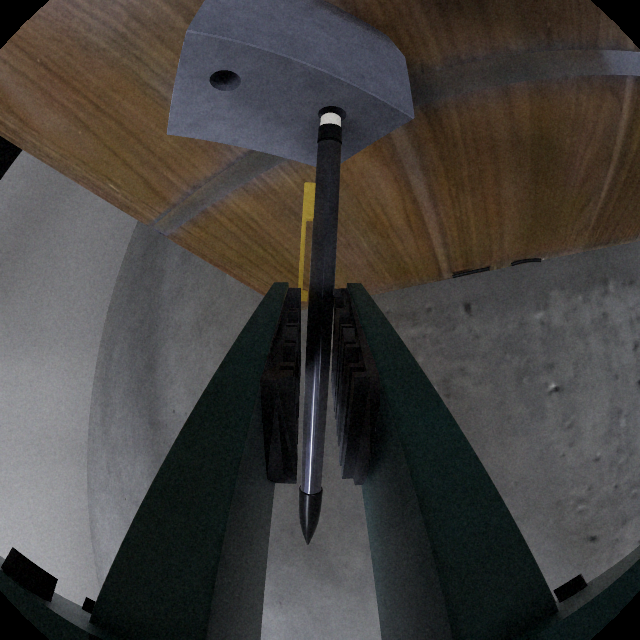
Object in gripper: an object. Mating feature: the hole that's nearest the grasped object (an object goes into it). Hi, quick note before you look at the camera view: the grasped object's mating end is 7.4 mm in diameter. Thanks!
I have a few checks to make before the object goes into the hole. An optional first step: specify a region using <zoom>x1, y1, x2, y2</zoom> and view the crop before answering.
<zoom>270, 70, 390, 190</zoom>
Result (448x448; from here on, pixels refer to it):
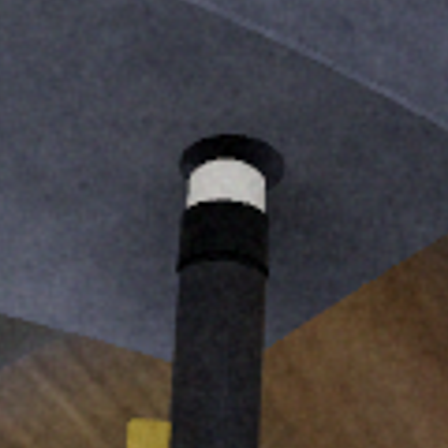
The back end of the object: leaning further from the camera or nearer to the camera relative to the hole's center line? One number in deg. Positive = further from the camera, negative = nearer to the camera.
6
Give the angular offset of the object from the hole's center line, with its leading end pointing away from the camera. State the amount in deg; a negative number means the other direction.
-6
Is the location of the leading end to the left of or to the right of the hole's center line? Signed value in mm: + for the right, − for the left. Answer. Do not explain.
-0.3
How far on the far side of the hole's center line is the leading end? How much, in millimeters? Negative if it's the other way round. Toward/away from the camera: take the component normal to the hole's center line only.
-1.6
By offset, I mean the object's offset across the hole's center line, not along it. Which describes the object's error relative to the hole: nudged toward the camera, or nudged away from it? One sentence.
It's nudged toward the camera.
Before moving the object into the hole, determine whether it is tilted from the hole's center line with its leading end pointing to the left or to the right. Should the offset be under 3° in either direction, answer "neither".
neither
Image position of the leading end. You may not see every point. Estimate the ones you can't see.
(227, 174)
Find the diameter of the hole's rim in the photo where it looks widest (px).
106
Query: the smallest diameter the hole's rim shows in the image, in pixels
63
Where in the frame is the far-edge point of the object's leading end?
(227, 193)
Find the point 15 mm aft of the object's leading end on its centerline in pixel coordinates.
(219, 324)
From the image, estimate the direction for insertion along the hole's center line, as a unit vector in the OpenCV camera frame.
[0.05, -1.00, -0.01]
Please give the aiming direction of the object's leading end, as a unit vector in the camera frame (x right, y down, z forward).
[0.05, -0.99, -0.11]
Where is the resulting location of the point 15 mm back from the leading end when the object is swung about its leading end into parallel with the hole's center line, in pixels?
(221, 315)
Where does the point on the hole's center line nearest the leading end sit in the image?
(231, 185)
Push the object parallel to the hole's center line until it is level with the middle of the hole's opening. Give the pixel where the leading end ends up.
(228, 155)
